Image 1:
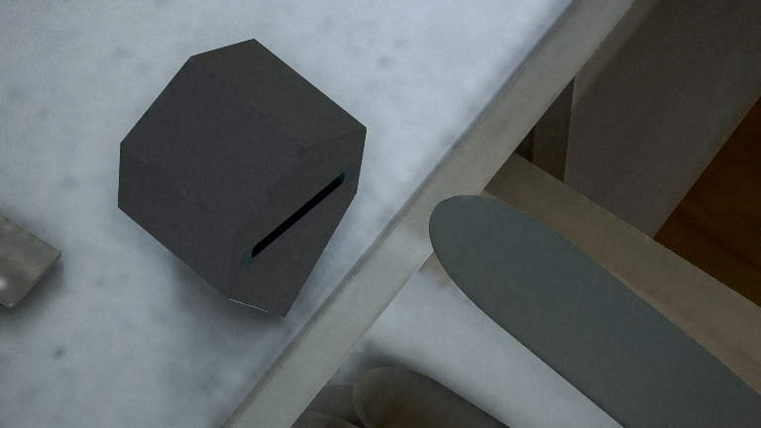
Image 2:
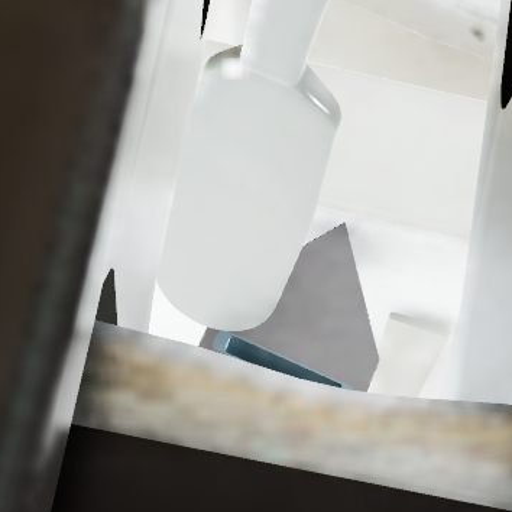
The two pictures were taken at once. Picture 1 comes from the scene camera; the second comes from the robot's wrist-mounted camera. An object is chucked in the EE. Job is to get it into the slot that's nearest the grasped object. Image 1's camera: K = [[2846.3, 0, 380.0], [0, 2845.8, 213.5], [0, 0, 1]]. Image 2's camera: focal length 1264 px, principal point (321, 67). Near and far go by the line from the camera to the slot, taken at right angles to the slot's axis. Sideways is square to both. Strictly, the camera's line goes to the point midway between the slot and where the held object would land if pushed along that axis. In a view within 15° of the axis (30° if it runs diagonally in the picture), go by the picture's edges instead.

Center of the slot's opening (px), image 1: (298, 214)
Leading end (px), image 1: (438, 204)
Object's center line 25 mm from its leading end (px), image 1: (537, 285)
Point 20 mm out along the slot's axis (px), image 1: (376, 278)
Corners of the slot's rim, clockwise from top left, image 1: (252, 248), (345, 170), (343, 182), (251, 259)
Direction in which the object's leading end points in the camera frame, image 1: [-0.73, -0.60, 0.32]
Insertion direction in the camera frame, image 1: [-0.74, -0.59, 0.32]
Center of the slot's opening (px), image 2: (283, 368)
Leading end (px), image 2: (202, 322)
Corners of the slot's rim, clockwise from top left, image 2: (230, 334), (343, 385), (337, 402), (223, 351)
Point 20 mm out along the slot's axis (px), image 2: (298, 339)
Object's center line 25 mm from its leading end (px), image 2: (216, 277)
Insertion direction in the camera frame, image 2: [-0.17, 0.48, 0.86]
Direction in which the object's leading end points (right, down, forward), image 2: [-0.18, 0.49, 0.85]
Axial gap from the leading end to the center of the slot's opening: 18.5 mm
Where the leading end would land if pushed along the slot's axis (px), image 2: (194, 350)
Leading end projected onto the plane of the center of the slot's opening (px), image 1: (366, 146)

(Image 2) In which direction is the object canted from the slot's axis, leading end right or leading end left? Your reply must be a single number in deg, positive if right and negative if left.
0

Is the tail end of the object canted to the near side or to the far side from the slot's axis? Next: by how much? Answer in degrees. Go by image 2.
1 deg to the far side

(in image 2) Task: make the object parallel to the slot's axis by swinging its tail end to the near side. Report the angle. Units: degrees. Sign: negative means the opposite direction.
1

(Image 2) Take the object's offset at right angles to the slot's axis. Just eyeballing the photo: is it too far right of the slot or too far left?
It's too far left.

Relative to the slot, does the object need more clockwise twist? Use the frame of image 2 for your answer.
Yes.

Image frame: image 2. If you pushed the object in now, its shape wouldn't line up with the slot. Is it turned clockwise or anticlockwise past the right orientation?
It's turned anticlockwise past it.

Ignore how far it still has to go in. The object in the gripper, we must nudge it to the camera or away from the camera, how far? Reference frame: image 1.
To the camera, 5.5 mm.

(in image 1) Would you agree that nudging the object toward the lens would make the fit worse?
No
